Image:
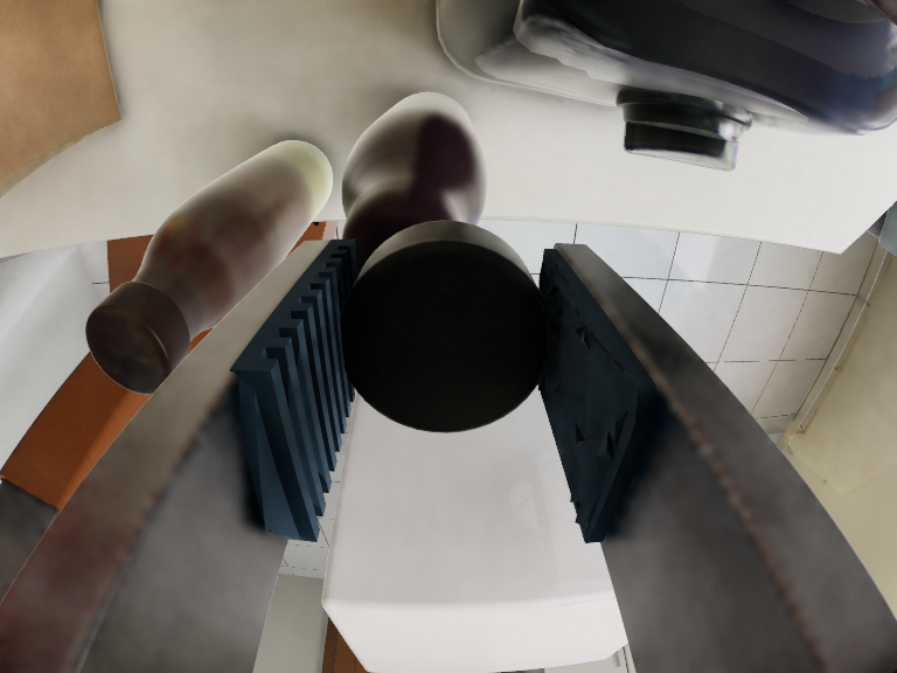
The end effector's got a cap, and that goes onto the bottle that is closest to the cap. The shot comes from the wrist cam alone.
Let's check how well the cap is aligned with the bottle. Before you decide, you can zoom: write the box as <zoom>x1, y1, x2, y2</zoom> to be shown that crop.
<zoom>310, 120, 610, 420</zoom>
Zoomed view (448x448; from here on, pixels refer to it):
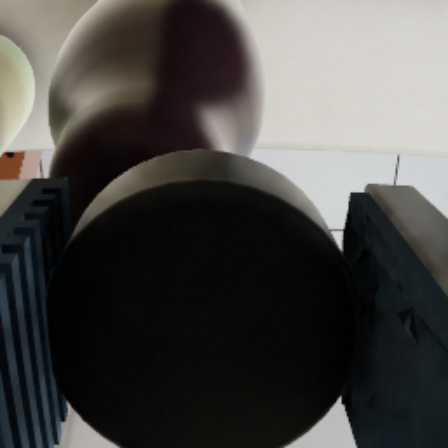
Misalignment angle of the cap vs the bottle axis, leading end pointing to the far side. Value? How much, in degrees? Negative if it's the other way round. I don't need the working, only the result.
+8
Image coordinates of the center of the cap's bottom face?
[202, 282]
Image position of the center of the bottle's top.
[131, 213]
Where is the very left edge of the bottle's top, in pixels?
[56, 205]
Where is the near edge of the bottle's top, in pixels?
[137, 140]
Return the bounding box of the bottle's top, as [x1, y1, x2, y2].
[57, 141, 207, 277]
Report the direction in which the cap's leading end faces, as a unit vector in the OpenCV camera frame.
[-0.01, -0.45, 0.89]
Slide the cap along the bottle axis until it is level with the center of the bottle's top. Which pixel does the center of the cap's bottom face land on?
[202, 214]
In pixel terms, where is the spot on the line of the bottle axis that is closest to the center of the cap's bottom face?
[117, 279]
